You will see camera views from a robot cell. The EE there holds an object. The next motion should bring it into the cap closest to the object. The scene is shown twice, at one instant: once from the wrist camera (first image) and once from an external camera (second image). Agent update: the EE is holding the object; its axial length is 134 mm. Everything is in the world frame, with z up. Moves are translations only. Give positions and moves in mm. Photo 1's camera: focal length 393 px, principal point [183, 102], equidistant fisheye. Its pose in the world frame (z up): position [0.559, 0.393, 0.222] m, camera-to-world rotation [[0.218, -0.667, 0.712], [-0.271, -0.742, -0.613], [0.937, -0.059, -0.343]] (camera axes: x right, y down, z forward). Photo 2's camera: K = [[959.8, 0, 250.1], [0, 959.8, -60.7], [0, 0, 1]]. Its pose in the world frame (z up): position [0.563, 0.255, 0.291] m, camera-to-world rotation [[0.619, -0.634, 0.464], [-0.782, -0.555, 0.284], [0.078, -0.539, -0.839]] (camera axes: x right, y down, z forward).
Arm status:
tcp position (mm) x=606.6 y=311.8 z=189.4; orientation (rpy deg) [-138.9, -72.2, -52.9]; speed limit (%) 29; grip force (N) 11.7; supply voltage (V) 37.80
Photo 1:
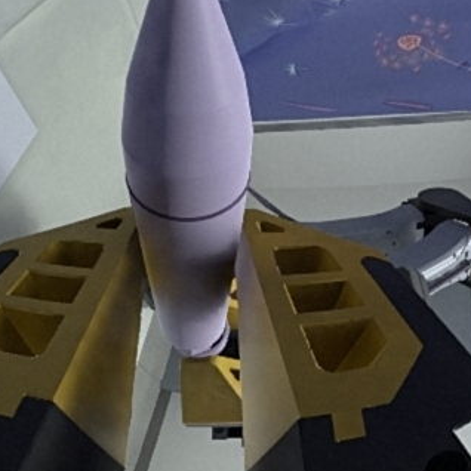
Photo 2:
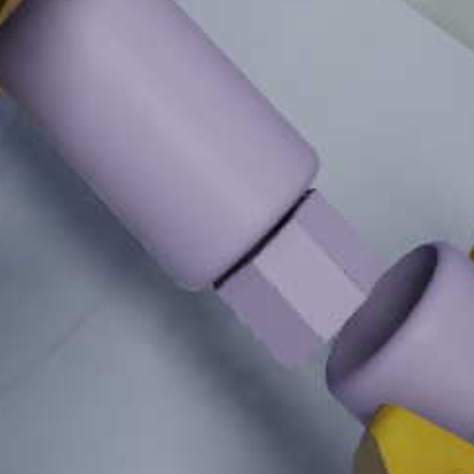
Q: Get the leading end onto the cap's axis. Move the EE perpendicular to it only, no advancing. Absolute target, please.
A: x=610.3 y=311.3 z=191.3

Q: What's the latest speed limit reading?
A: 29%
